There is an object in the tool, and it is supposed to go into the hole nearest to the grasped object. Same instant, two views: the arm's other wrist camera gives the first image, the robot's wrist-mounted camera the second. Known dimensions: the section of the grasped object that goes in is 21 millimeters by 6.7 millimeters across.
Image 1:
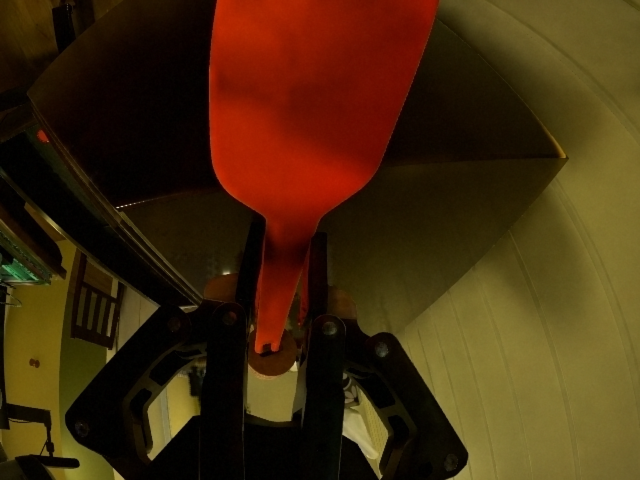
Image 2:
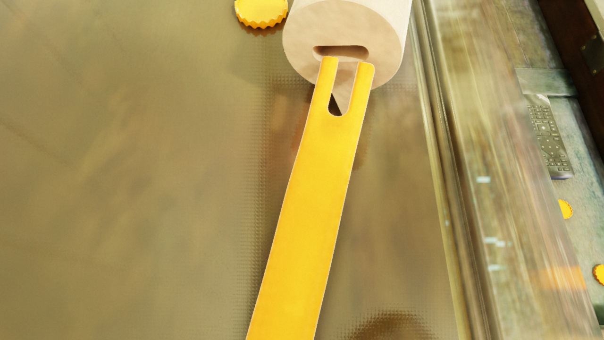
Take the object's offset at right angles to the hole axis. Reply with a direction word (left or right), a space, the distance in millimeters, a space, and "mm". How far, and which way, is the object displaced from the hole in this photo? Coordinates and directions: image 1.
left 4.1 mm
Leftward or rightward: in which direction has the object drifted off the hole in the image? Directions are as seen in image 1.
Leftward
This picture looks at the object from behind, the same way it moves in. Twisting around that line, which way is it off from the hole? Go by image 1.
Clockwise.
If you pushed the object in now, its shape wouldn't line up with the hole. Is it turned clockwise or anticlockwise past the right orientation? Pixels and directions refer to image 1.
It's turned clockwise past it.
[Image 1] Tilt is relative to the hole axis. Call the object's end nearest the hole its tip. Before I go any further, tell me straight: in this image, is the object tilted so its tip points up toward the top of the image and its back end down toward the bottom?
No
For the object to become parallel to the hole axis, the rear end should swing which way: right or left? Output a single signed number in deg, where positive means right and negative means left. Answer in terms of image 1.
1
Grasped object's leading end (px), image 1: x=266, y=349
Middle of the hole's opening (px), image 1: x=270, y=349
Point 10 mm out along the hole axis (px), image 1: x=271, y=347
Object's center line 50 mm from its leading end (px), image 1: x=270, y=329
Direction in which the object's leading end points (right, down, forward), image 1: [-0.21, 0.62, 0.76]
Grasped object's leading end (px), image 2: x=348, y=61
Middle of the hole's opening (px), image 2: x=340, y=53
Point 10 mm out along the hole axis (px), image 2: x=334, y=73
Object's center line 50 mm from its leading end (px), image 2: x=319, y=182
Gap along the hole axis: 2.7 mm
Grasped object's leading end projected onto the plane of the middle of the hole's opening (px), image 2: x=350, y=56
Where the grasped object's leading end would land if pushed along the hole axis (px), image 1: x=266, y=349
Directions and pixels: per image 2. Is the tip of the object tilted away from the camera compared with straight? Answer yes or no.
no
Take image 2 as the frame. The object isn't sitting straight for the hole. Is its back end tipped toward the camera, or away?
Away
